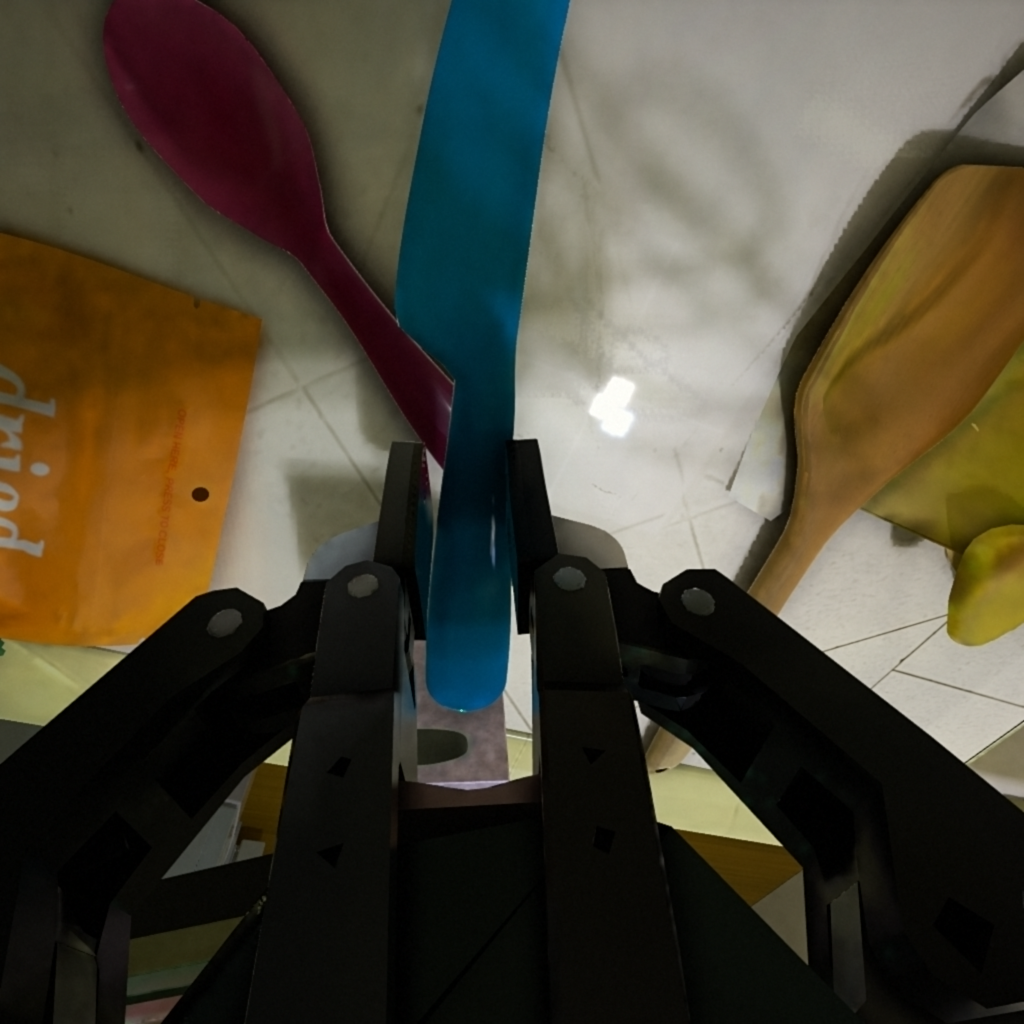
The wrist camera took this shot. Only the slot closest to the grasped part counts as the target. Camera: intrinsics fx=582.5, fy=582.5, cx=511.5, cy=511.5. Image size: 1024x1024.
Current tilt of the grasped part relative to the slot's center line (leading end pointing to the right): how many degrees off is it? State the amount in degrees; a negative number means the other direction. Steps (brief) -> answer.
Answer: Leading end at (465, 706)
50 mm back along its center line: (472, 568)
If it were straight, that would be at (471, 576)
The difference has a component of 1.5 px to the right
At about 4.13 px/mm, that's 1.5 / 4.13 = 0.4 mm
Its tail end leans asin(0.4 / 50) = 0° that way
Final answer: 0

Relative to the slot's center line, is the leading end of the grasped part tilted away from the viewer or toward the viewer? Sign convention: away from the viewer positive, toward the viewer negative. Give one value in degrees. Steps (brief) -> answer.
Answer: Leading end at (465, 706)
50 mm back along its center line: (472, 568)
If it were straight, that would be at (471, 576)
The difference has a component of 8.7 px away from the viewer
At about 2.73 px/mm, that's 8.7 / 2.73 = 3.2 mm
Its tail end leans asin(3.2 / 50) = 4° that way, so its leading end points toward the viewer
Final answer: -4

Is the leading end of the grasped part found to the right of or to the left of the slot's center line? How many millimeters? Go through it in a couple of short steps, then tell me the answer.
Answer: Leading end at (465, 706), slot at (421, 746)
Gap along the axis ≈ 12.7 mm
Pushed straight in, it lands at (464, 733)
Its miss has a component of 42.8 px to the right
Scale that way ≈ 3.38 px/mm
Offset = 42.8 / 3.38 = 12.7 mm
Final answer: right, 12.7 mm

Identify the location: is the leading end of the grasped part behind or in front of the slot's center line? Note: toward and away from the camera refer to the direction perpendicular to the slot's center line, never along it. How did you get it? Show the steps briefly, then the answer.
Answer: Leading end at (465, 706), slot at (421, 746)
Gap along the axis ≈ 12.7 mm
Pushed straight in, it lands at (464, 733)
Its miss has a component of 12.0 px away from the viewer
Scale that way ≈ 3.01 px/mm
Offset = 12.0 / 3.01 = 4.0 mm
Final answer: behind
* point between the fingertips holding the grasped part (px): (468, 475)
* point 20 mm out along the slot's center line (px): (420, 703)
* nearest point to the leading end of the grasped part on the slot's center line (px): (420, 720)
